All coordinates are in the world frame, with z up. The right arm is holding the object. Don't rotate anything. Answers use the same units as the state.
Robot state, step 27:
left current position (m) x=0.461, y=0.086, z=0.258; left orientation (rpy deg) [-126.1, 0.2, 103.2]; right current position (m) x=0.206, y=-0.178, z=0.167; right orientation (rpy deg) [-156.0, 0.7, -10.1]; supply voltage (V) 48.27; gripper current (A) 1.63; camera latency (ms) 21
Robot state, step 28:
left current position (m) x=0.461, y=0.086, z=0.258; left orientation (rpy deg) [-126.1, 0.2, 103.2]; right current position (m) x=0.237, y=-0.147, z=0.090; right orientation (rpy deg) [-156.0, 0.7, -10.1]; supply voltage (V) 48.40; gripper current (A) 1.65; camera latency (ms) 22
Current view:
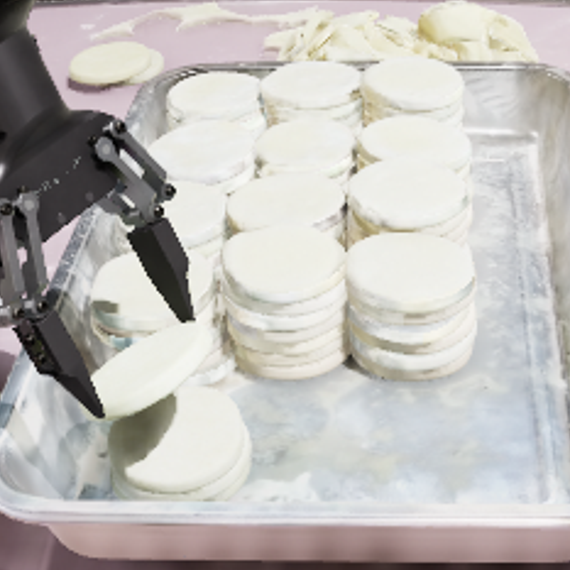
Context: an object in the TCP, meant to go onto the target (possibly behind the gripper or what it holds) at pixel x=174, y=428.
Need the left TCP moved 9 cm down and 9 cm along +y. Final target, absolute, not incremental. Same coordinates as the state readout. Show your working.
Now at x=0.461, y=0.086, z=0.258
Move by x=0.000, y=0.090, z=-0.090
x: 0.461 + 0.000 = 0.461
y: 0.086 + 0.090 = 0.176
z: 0.258 - 0.090 = 0.168
Answer: x=0.461, y=0.176, z=0.168

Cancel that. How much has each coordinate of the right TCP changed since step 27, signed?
x=0.031, y=0.031, z=-0.077
